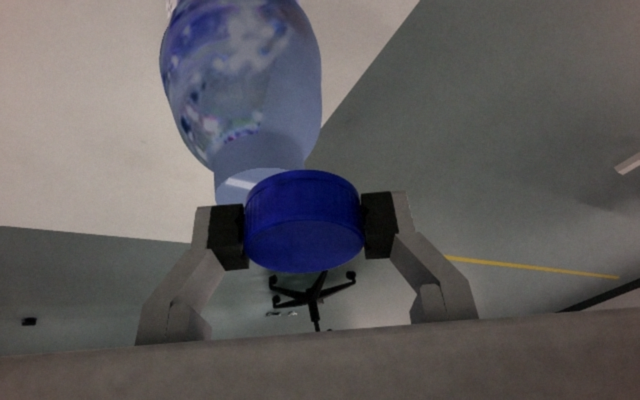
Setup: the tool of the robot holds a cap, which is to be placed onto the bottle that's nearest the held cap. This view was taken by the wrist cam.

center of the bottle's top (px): (263, 196)
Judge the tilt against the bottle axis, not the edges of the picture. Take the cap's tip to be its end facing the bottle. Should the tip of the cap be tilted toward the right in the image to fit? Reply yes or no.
no
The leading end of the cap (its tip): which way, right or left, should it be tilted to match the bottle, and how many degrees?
Left, 7.5°
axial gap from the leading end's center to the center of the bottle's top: 9 mm
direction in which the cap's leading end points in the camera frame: [-0.07, -0.82, 0.57]
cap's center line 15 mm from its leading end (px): (305, 242)
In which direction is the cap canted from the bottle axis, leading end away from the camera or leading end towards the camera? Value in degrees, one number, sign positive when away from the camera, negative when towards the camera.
1.2
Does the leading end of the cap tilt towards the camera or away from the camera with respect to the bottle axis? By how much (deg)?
away, 1.2 degrees
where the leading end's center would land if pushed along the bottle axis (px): (298, 185)
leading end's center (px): (303, 204)
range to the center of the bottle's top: 14.6 cm
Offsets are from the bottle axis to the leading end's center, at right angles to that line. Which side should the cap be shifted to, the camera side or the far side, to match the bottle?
The far side, 3 mm.
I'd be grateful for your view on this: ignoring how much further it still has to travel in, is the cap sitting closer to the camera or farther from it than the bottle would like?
closer
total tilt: 7.6 degrees
